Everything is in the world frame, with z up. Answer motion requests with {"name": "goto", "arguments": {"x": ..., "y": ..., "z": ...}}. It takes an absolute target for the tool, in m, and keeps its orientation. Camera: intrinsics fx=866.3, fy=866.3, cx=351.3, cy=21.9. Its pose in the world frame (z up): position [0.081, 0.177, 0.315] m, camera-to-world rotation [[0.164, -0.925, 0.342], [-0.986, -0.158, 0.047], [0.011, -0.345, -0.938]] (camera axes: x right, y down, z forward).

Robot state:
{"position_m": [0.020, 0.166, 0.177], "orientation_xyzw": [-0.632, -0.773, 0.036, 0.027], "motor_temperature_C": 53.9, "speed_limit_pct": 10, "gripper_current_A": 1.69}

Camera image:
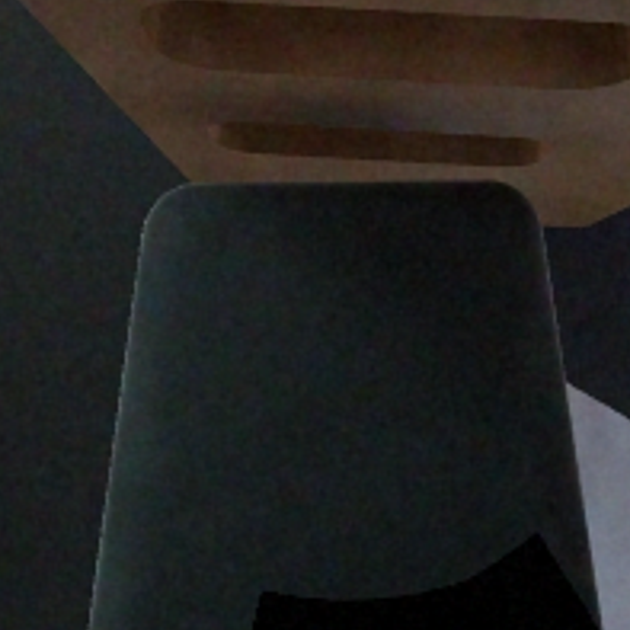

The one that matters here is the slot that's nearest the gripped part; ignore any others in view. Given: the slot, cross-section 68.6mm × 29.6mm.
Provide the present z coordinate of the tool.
0.177
